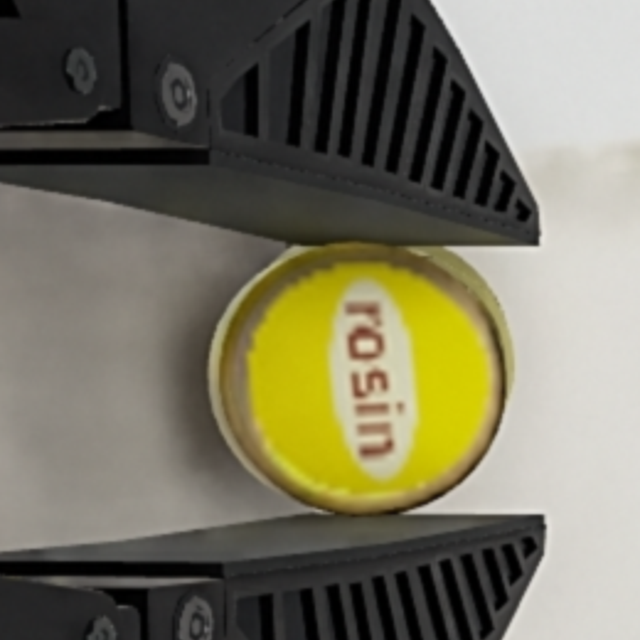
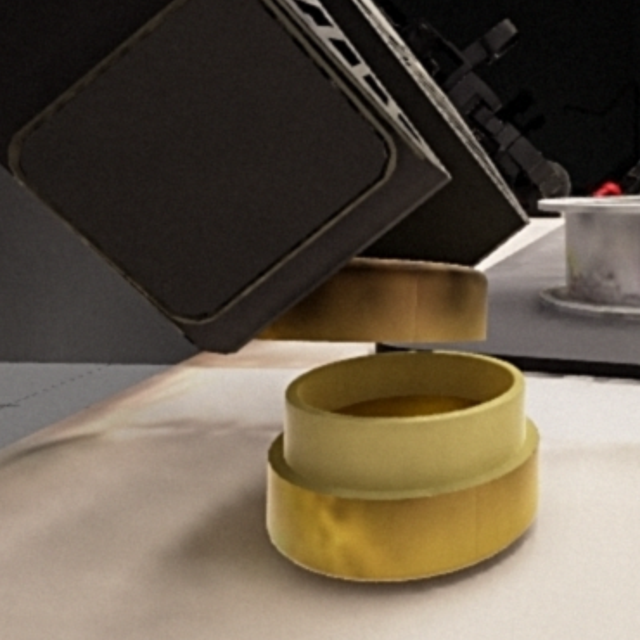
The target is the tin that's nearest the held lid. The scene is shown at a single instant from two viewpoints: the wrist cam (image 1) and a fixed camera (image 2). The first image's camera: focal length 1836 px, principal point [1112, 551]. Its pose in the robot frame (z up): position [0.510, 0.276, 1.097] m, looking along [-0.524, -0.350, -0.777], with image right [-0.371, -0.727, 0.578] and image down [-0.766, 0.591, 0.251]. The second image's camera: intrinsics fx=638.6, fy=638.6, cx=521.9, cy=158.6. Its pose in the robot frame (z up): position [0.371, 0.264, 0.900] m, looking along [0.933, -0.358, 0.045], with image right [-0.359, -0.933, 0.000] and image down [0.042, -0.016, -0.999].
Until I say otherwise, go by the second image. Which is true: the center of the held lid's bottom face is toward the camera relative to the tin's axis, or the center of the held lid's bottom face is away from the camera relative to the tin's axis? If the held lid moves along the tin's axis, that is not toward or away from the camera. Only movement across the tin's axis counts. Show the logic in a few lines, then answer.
The second image: leading end at [357, 336], tin at [408, 379]
The first image: leading end at [354, 380], tin at [400, 367]
Let g be the gap along the axis, d the offset away from the second image's camera, and s the offset to the right in the second image
s ≈ -5.9 mm
In the second image it looks 5.0 mm out along the axis: 0.96 g + 0.28 d + 0.01 s = 5.0
In the first image it looks -3.2 mm out along the axis: 0.31 g - 0.81 d + 0.5 s = -3.2
Solving: g = 4.7 mm, d = 2.1 mm
Final answer: Away

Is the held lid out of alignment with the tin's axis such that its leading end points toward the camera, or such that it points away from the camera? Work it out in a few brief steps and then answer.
If it were straight, the held lid would be seen about 77° from end-on
It's seen about 88° from end-on
Its back end leans 88 - 77 = 11° away from the camera, so its leading end points toward the camera
Final answer: Toward

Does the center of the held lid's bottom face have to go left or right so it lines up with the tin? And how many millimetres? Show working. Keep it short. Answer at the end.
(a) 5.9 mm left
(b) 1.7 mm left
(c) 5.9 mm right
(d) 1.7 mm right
Leading end at [357, 336], tin at [408, 379]
Gap along the axis ≈ 4.7 mm
Pushed straight on, it lands at [357, 377]
Its miss has a component of 52.1 px left
Scale that way ≈ 8.86 px/mm
Offset = 52.1 / 8.86 = 5.9 mm
Final answer: c

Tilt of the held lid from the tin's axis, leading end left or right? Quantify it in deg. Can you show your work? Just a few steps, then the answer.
Leading end at [357, 336]
10 mm back along its center line: [364, 250]
If it were straight, that would be at [358, 250]
The difference has a component of 5.4 px right
At about 8.67 px/mm, that's 5.4 / 8.67 = 0.6 mm
Its back end leans asin(0.6 / 10) = 3° that way, so its leading end points left
Final answer: 3° left
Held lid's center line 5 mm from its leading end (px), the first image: [365, 380]
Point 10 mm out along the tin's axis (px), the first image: [425, 383]
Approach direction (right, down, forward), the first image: [-0.58, -0.25, 0.78]
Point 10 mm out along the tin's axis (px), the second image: [409, 291]
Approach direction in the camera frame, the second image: [0.00, 1.00, -0.04]
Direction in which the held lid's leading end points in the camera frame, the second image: [-0.02, 0.97, -0.23]
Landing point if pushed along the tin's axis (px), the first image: [344, 373]
